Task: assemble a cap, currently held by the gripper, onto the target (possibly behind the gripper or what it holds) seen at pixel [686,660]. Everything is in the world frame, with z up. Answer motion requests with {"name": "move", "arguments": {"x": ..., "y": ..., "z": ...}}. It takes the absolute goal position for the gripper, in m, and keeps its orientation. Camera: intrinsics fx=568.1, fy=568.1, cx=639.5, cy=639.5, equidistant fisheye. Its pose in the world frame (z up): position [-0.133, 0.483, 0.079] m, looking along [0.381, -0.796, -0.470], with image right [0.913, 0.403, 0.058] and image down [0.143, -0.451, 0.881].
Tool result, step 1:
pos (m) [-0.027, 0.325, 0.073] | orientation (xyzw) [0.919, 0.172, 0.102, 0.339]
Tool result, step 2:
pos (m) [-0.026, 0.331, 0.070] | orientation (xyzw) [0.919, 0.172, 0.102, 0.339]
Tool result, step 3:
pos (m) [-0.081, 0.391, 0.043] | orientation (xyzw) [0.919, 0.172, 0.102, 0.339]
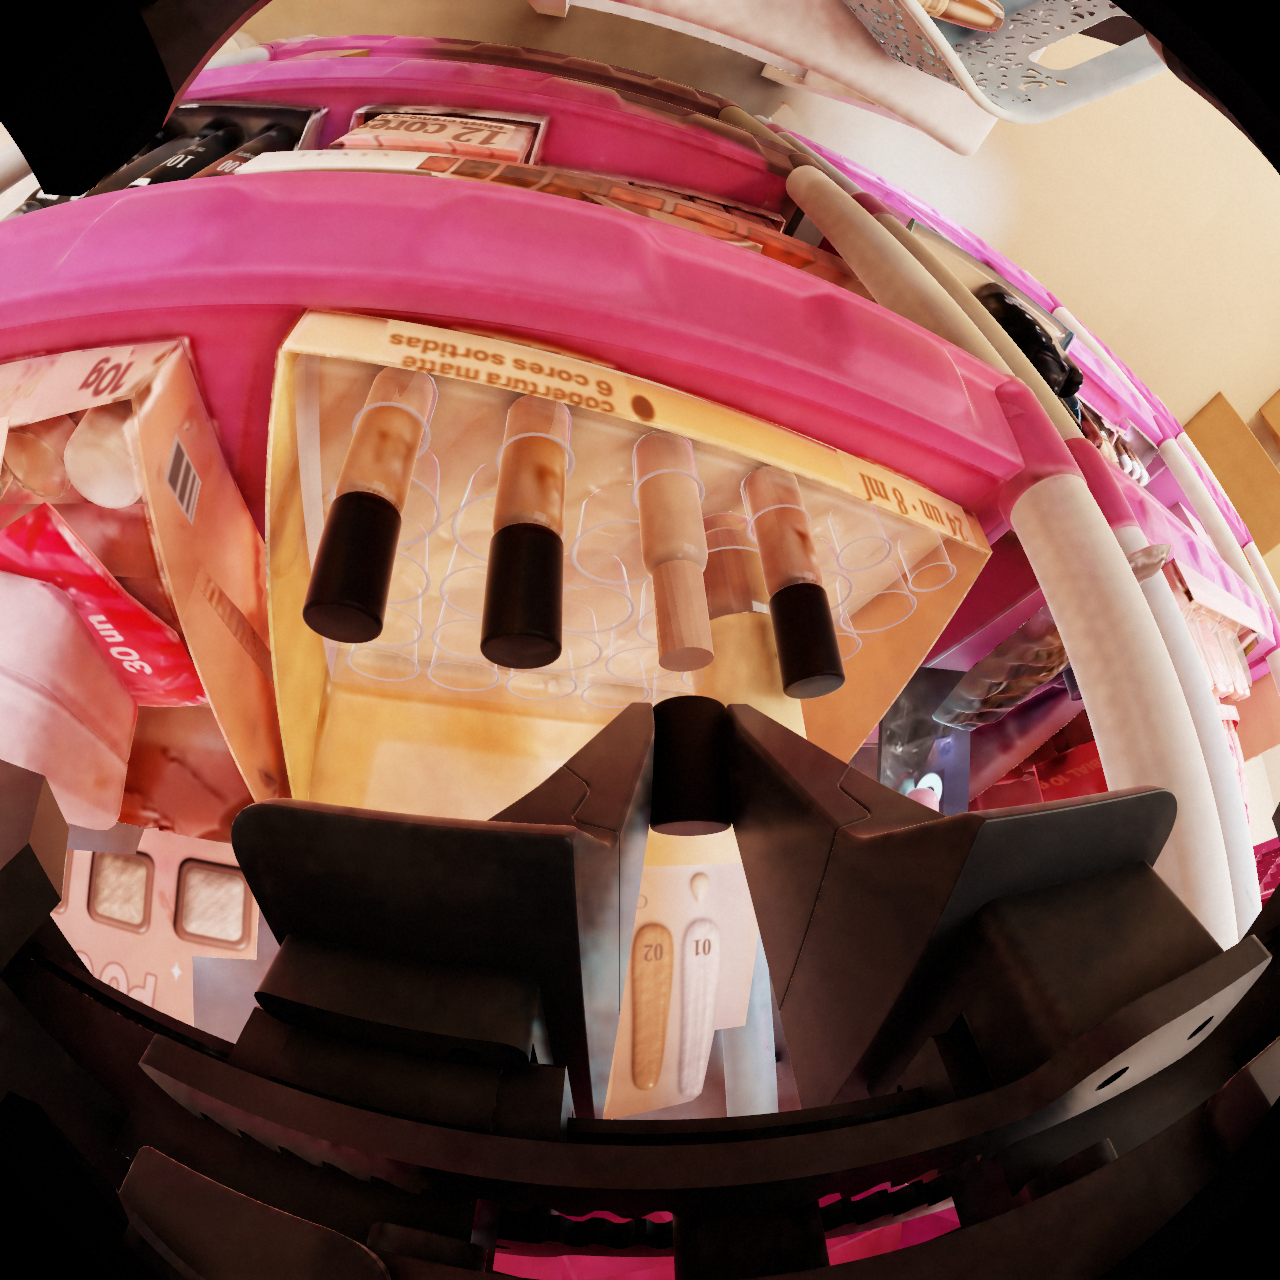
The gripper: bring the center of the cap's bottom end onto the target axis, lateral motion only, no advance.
{"name": "move", "arguments": {"x": -0.082, "y": 0.394, "z": 0.043}}
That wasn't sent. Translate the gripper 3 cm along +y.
{"name": "move", "arguments": {"x": -0.081, "y": 0.421, "z": 0.043}}
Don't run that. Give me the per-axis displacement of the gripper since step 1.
[-0.054, 0.066, -0.030]
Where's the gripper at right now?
[-0.081, 0.391, 0.043]
